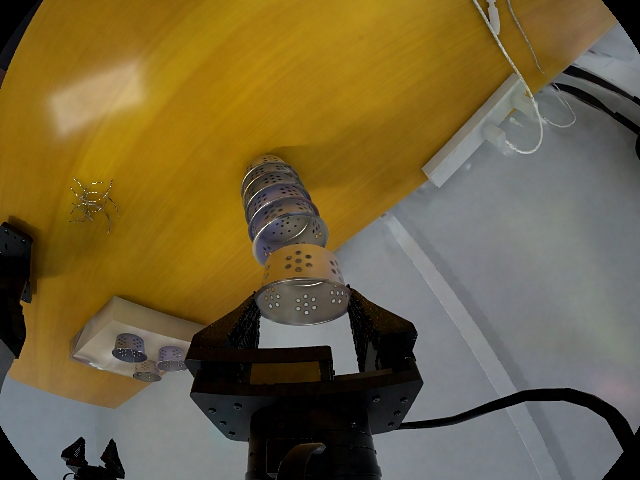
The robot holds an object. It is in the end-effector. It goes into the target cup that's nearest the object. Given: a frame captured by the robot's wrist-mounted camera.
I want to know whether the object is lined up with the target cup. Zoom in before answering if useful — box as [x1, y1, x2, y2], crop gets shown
[250, 180, 410, 340]
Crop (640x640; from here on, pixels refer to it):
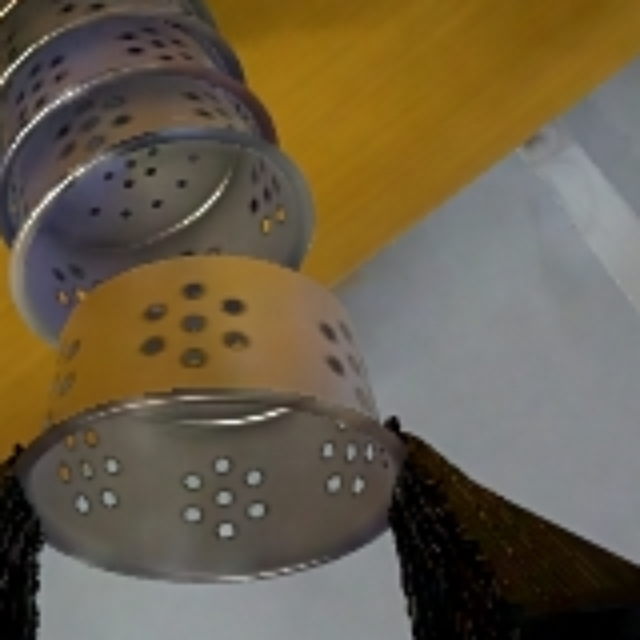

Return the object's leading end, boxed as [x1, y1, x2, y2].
[62, 250, 354, 423]

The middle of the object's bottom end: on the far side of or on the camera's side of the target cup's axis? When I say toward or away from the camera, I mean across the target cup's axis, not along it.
camera's side

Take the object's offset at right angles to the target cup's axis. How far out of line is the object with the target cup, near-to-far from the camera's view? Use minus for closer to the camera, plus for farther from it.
-10.3 mm

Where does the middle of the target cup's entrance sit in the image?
(167, 258)

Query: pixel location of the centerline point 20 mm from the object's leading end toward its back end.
(211, 431)

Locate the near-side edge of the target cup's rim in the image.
(128, 154)

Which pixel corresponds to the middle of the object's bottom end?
(208, 346)

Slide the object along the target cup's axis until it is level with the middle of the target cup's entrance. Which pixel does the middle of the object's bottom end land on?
(161, 227)

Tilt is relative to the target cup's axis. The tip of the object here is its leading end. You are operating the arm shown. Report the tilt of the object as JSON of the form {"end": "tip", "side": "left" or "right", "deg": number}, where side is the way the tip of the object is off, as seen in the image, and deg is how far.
{"end": "tip", "side": "right", "deg": 16}

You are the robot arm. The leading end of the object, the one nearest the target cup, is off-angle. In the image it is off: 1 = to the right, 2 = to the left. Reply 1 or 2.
1

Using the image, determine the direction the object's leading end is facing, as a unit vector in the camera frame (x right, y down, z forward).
[-0.07, -0.74, 0.67]

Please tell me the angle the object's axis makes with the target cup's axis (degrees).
16
